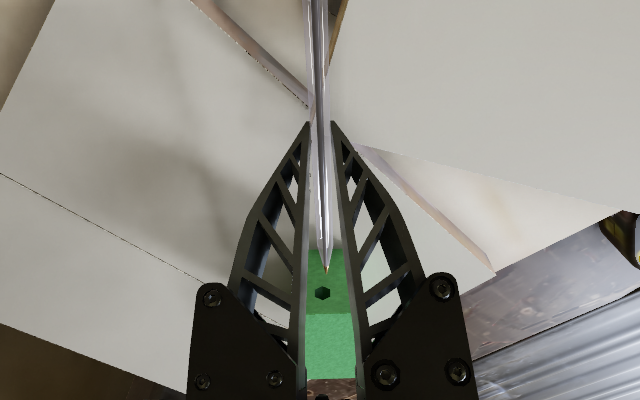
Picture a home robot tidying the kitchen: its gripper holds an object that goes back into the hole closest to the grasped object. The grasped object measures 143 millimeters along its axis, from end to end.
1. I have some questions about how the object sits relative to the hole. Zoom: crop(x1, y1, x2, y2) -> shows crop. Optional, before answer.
crop(280, 210, 380, 310)
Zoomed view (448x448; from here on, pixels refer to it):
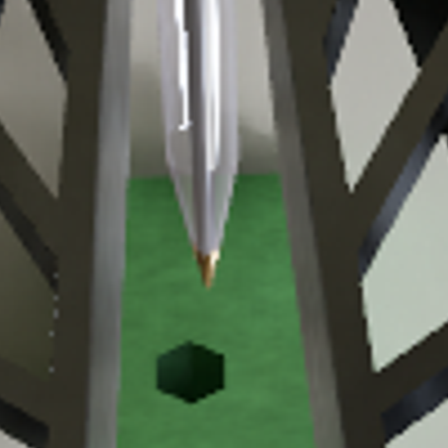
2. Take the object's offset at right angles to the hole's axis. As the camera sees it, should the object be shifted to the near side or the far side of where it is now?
the far side
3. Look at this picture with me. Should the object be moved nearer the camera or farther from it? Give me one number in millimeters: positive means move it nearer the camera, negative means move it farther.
-1.8 mm
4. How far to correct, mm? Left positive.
2.2 mm
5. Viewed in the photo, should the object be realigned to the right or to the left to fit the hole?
Left
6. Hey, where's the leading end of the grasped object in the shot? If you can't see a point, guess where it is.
(207, 285)
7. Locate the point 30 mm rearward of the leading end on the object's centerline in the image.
(198, 65)
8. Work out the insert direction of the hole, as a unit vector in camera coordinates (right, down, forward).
[0.04, 0.79, 0.61]
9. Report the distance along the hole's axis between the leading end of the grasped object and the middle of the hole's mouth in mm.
15.7 mm
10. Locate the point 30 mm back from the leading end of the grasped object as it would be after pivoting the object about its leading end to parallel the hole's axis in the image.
(199, 62)
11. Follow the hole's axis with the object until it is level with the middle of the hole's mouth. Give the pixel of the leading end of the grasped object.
(211, 384)
